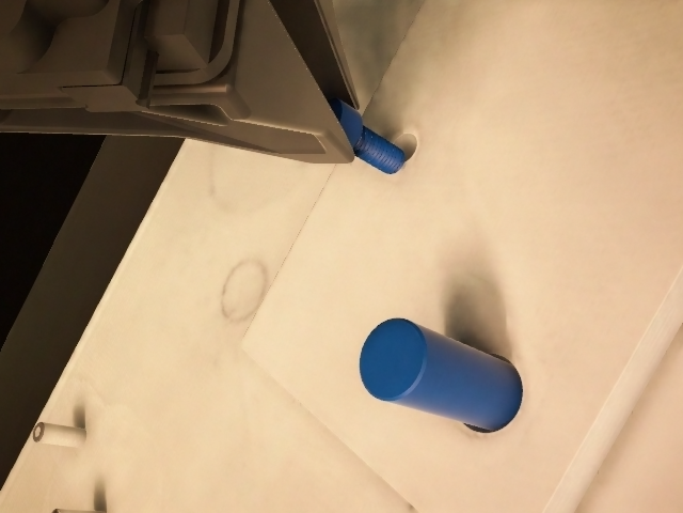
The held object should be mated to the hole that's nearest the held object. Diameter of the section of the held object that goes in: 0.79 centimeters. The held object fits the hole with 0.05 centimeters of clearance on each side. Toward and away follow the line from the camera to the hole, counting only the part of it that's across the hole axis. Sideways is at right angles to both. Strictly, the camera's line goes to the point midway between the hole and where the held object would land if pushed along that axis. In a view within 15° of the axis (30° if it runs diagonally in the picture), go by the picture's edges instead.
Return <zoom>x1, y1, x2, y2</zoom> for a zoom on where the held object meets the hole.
<zoom>320, 100, 440, 220</zoom>
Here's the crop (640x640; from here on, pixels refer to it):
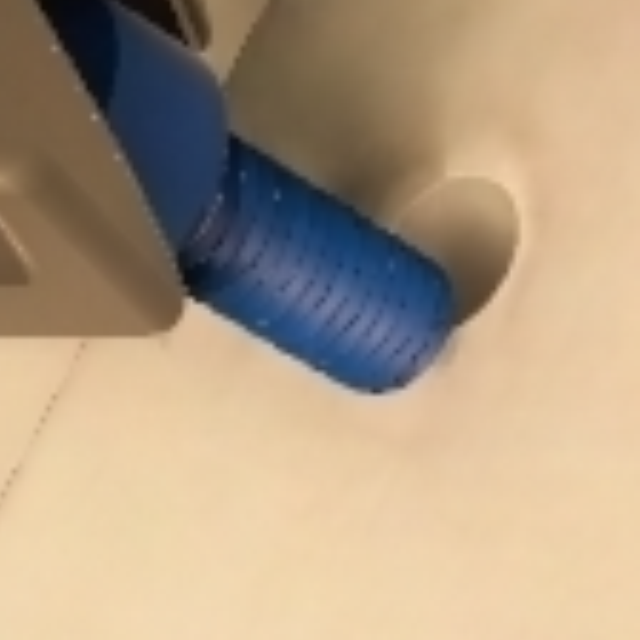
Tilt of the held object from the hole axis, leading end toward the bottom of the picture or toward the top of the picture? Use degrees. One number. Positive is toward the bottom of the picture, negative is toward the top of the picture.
-3
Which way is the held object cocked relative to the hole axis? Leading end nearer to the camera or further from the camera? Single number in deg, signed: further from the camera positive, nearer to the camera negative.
-1
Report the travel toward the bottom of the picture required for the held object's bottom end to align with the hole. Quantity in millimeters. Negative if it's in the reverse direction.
-4.5
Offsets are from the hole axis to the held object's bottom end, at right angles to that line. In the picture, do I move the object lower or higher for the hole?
Move it higher in the picture.
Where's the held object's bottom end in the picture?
[393, 326]
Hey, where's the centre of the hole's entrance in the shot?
[445, 254]
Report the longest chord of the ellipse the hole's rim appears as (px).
173
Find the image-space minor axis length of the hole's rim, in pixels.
118
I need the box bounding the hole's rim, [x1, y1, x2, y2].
[376, 175, 515, 333]
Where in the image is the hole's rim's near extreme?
[495, 289]
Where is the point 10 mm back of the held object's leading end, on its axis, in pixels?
[268, 250]
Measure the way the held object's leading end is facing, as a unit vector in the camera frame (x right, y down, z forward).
[0.67, 0.28, 0.68]
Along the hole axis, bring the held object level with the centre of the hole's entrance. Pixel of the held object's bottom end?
[411, 338]
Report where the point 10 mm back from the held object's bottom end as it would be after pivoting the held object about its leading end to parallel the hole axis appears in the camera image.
[274, 244]
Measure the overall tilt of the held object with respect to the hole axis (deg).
3
